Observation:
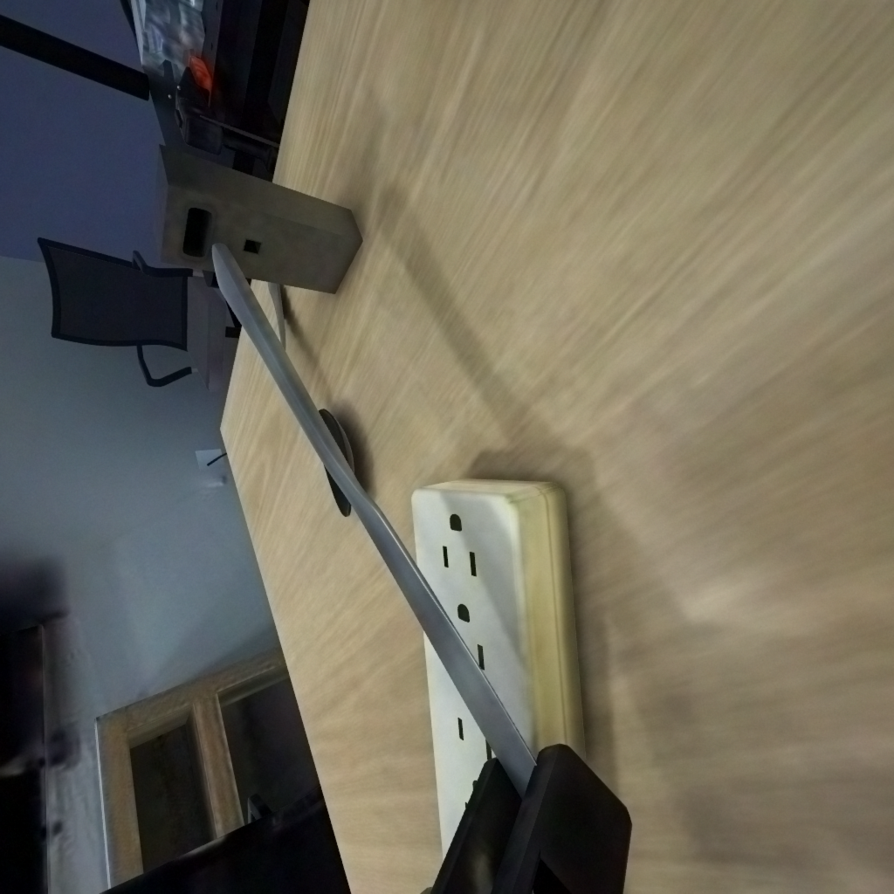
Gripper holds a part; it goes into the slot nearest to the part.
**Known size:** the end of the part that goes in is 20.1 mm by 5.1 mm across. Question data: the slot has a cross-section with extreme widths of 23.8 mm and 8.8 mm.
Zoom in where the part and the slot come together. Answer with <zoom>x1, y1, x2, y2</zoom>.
<zoom>20, 100, 350, 430</zoom>
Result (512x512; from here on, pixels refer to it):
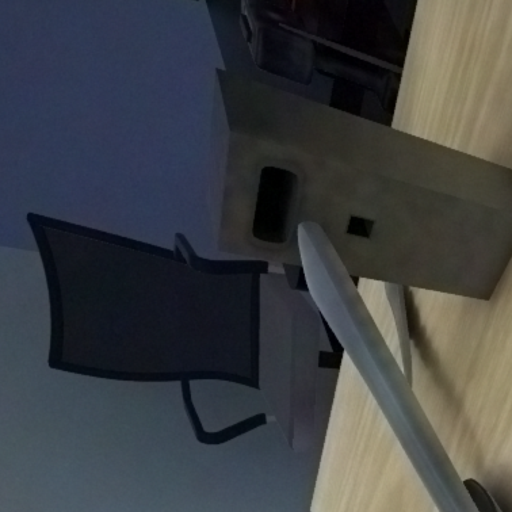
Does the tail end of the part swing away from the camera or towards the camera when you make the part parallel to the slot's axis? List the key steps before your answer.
Leading end at (304, 241)
50 mm back along its center line: (382, 377)
If it were straight, that would be at (345, 403)
The difference has a component of 17.1 px towards the camera
At about 2.67 px/mm, that's 17.1 / 2.67 = 6.4 mm
Its tail end leans asin(6.4 / 50) = 7° that way, so its leading end points away from the camera
Final answer: away
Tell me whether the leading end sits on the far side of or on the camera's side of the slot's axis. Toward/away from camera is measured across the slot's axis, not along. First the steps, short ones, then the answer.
Leading end at (304, 241), slot at (275, 207)
Gap along the axis ≈ 17.0 mm
Pushed straight in, it lands at (292, 193)
Its miss has a component of 14.6 px towards the camera
Scale that way ≈ 3.38 px/mm
Offset = 14.6 / 3.38 = 4.3 mm
Final answer: camera's side
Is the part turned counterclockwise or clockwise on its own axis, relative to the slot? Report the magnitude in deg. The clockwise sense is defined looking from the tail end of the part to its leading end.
counterclockwise, 13 degrees
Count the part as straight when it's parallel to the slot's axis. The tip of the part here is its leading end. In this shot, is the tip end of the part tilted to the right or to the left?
It's tilted to the left.
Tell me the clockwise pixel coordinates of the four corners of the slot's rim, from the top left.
(262, 163), (301, 174), (287, 245), (251, 238)
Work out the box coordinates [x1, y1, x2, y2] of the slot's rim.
[251, 163, 301, 245]
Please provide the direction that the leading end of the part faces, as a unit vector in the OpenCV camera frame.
[-0.54, -0.78, 0.32]
